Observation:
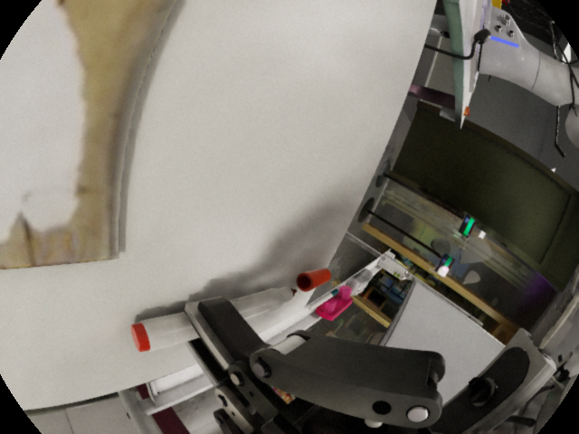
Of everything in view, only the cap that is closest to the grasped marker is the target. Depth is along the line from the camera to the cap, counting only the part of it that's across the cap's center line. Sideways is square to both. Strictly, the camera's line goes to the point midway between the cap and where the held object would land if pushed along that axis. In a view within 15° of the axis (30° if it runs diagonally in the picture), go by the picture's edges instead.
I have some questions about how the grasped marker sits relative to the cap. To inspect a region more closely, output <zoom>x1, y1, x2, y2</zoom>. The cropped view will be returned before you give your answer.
<zoom>250, 250, 350, 350</zoom>
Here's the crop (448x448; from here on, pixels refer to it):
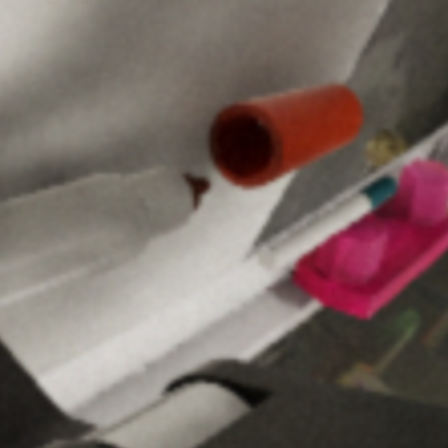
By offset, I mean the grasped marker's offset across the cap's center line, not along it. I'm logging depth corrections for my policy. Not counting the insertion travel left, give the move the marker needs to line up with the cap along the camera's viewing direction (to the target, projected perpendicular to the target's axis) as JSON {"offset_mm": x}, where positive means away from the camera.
{"offset_mm": -4.1}
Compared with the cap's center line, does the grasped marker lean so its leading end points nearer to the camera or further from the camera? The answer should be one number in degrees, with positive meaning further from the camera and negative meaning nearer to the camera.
-0.6
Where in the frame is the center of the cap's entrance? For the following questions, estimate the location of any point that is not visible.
(243, 146)
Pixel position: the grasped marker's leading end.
(209, 182)
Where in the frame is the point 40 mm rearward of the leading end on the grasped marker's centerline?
(56, 238)
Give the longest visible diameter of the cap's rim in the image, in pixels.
65 px
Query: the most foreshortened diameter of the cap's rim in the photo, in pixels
54 px
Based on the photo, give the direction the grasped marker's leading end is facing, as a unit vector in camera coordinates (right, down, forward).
[0.59, 0.04, 0.80]
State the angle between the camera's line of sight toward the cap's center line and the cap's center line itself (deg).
34.6°
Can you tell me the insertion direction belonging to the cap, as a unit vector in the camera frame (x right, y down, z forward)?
[0.59, 0.05, 0.81]
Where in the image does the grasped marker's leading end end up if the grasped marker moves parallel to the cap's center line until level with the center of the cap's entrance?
(234, 173)
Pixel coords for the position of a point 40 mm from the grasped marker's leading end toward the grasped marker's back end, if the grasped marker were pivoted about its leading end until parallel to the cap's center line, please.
(57, 235)
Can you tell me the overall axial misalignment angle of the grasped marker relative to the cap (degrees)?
0.8°
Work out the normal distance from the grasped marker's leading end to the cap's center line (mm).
5.7 mm
